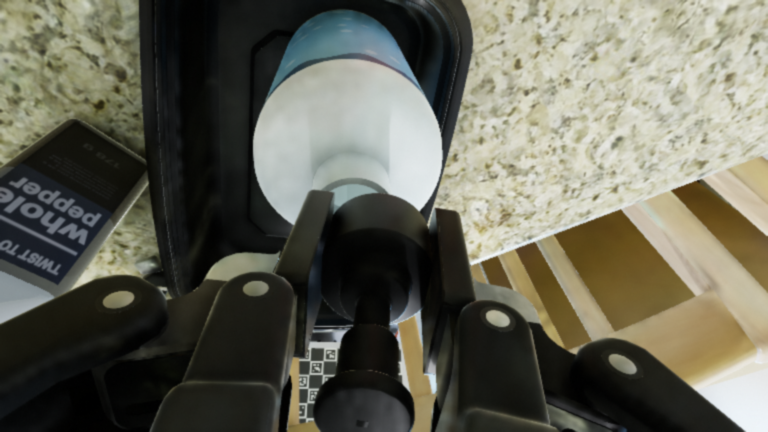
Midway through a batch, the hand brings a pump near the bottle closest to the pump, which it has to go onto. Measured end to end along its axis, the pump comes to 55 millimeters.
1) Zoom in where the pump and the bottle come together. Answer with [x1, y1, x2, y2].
[200, 12, 620, 432]
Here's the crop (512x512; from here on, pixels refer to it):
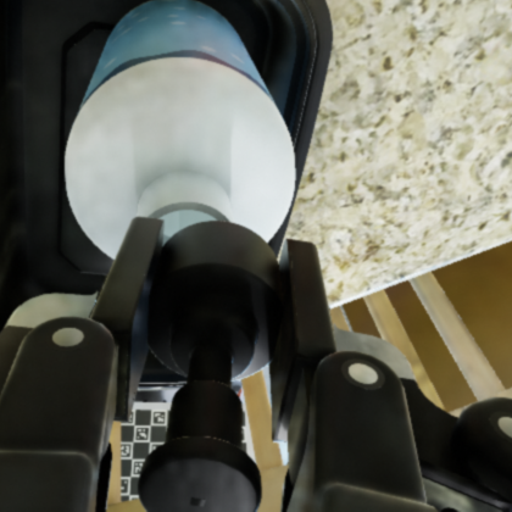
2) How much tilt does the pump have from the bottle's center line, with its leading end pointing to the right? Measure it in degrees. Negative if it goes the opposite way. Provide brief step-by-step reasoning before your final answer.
Leading end at (217, 276)
50 mm back along its center line: (201, 463)
If it were straight, that would be at (245, 490)
The difference has a component of 41.1 px to the left
At about 7.18 px/mm, that's 41.1 / 7.18 = 5.7 mm
Its rear end leans asin(5.7 / 50) = 7° that way, so its leading end points to the right
Answer: +7
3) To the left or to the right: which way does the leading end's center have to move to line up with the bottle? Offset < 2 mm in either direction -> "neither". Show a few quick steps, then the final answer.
Leading end at (217, 276), bottle at (186, 247)
Gap along the axis ≈ 8.8 mm
Pushed straight on, it lands at (214, 253)
Its miss has a component of 27.3 px to the right
Scale that way ≈ 4.27 px/mm
Offset = 27.3 / 4.27 = 6.4 mm
Answer: left
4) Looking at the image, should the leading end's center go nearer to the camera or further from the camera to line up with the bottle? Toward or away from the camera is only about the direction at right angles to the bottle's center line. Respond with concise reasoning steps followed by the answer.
Leading end at (217, 276), bottle at (186, 247)
Gap along the axis ≈ 8.8 mm
Pushed straight on, it lands at (214, 253)
Its miss has a component of 8.4 px further from the camera
Scale that way ≈ 3.5 px/mm
Offset = 8.4 / 3.5 = 2.4 mm
Answer: nearer
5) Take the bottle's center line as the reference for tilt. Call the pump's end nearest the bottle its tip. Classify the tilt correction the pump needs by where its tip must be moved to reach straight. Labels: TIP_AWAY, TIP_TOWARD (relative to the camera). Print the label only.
TIP_TOWARD
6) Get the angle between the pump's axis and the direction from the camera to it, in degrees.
31 degrees
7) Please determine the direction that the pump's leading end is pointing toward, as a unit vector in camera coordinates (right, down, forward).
[0.03, -0.46, 0.89]
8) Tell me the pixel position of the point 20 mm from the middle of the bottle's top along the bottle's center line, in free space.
(189, 303)
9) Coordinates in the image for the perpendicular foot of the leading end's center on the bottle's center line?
(187, 270)
